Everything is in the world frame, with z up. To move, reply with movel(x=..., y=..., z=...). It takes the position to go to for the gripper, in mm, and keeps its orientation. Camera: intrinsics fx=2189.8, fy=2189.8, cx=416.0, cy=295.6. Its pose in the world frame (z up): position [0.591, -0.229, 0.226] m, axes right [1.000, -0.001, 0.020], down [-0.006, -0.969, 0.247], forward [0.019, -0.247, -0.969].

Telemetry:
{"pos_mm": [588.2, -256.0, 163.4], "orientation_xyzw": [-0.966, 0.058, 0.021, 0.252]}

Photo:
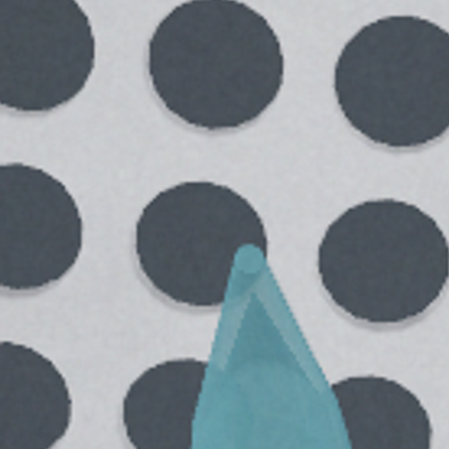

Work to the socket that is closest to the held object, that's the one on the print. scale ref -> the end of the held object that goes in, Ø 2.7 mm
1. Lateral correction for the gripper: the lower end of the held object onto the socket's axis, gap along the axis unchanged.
movel(x=585.0, y=-256.9, z=163.4)
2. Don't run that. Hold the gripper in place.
movel(x=588.2, y=-256.0, z=163.4)
